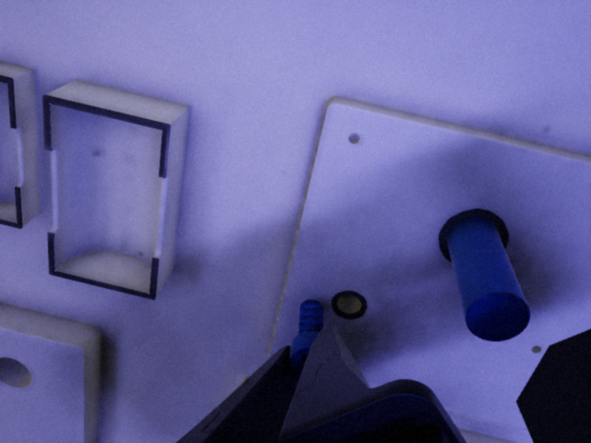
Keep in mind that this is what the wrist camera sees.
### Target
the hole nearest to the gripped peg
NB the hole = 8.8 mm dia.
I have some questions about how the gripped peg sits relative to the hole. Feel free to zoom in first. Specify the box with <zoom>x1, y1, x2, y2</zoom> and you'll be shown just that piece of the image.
<zoom>230, 230, 400, 400</zoom>
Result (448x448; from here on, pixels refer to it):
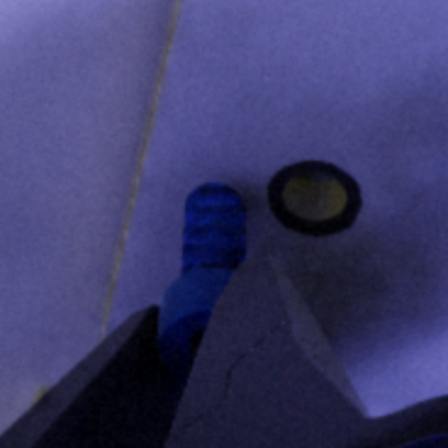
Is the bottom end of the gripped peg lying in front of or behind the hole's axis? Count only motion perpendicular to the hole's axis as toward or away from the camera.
behind
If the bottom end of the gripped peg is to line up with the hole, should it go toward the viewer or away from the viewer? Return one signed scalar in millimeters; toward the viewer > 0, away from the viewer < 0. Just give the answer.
0.9
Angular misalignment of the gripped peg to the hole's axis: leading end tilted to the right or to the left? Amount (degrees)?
5.0° left
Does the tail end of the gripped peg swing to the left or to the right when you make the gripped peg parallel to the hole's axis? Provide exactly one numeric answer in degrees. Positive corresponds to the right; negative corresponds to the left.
-5.0
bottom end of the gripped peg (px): (215, 207)
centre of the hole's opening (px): (314, 198)
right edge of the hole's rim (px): (346, 203)
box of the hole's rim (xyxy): [282, 172, 346, 224]
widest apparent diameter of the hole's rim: 64 px
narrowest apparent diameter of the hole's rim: 52 px
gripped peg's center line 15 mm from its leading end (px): (213, 279)
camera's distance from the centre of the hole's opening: 19.6 cm
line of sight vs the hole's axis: 37.0°
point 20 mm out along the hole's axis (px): (307, 296)
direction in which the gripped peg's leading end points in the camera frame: [0.04, -0.46, 0.89]
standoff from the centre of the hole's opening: 3.7 mm
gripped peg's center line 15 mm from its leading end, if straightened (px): (203, 280)
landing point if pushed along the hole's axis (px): (218, 191)
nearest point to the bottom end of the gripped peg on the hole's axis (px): (313, 215)
